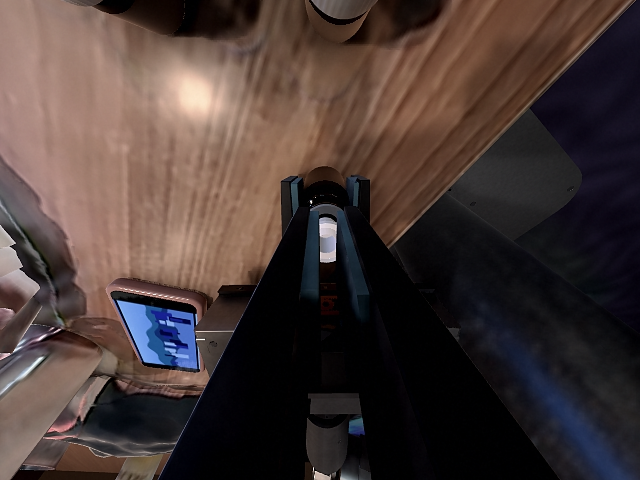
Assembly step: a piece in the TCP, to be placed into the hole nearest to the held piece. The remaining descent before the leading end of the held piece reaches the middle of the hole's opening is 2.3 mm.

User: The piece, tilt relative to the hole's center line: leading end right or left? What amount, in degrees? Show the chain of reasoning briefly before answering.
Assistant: Leading end at (325, 228)
10 mm back along its center line: (326, 240)
If it were straight, that would be at (325, 242)
The difference has a component of 0.3 px right
At about 2.67 px/mm, that's 0.3 / 2.67 = 0.1 mm
Its back end leans asin(0.1 / 10) = 1° that way, so its leading end points left
So: Left, 1°

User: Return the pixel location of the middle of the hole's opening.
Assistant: (325, 225)

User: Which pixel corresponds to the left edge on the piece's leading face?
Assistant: (313, 228)

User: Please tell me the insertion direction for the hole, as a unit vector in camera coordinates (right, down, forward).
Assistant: [0.00, -0.59, 0.81]

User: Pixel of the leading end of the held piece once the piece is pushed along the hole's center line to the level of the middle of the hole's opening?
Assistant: (325, 225)
